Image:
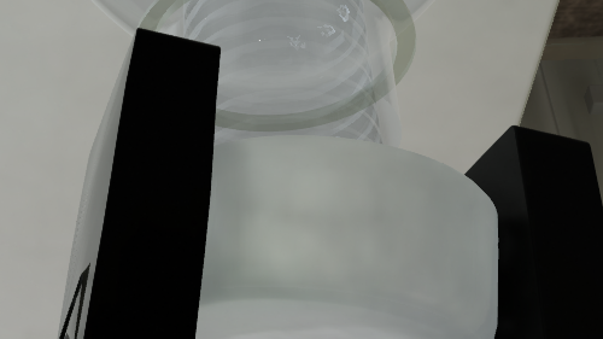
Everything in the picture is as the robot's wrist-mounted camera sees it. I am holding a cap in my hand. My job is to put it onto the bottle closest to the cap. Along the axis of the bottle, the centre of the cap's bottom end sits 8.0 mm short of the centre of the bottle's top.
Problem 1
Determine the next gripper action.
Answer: Swing the cap's tail end 8.2° to the right and 6.9° toward the viewer, pivoting on its leading end. Shift the cap 4 mm to the left and 2 mm away from the viewer. Then push it straight on.
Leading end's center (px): (324, 205)
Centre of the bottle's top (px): (279, 142)
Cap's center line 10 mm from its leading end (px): (317, 322)
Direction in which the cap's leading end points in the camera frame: [0.13, -0.83, 0.54]
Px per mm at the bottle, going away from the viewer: 5.8
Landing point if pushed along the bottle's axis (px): (317, 126)
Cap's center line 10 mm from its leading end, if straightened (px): (335, 318)
